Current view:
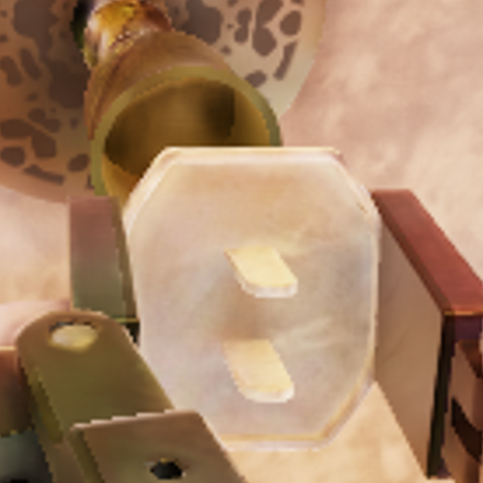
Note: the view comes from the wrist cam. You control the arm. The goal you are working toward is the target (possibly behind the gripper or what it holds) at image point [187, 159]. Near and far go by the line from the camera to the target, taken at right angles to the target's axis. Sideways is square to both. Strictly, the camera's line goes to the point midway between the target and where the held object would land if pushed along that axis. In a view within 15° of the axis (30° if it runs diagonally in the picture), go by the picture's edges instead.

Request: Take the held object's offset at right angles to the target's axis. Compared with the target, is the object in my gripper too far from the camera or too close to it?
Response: It's too far from the camera.
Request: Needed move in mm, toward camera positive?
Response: 7 mm
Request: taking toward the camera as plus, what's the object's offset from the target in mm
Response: -7 mm
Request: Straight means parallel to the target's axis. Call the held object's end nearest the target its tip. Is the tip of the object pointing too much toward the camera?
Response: No
